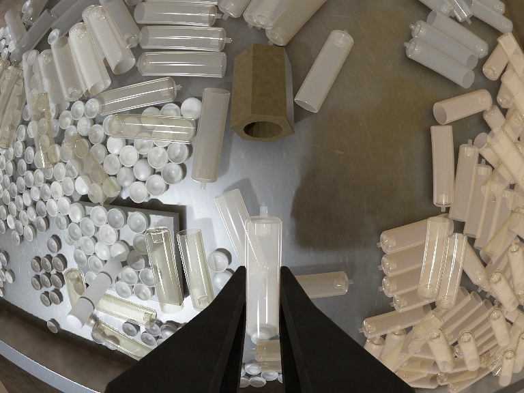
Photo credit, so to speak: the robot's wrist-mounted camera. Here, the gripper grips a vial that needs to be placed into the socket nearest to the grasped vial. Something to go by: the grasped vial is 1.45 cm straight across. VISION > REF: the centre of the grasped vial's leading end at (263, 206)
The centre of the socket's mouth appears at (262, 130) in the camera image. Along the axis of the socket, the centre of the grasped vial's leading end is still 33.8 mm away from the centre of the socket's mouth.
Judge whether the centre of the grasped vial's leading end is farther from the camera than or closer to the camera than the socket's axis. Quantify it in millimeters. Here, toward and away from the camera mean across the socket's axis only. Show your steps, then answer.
Leading end at (263, 206), socket at (262, 130)
Gap along the axis ≈ 33.8 mm
Pushed straight in, it lands at (264, 127)
Its miss has a component of 3.2 px closer to the camera
Scale that way ≈ 1.03 px/mm
Offset = 3.2 / 1.03 = 3.1 mm
Answer: 3.1 mm closer
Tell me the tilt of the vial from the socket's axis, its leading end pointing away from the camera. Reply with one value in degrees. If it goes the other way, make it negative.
-14
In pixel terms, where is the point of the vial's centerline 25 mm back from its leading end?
(263, 268)
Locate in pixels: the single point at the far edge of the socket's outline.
(262, 138)
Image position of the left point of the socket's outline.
(243, 130)
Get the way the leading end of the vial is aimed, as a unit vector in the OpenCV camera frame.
[0.01, -1.00, -0.04]
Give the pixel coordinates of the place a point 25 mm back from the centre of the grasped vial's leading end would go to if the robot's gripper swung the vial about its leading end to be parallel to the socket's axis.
(263, 271)
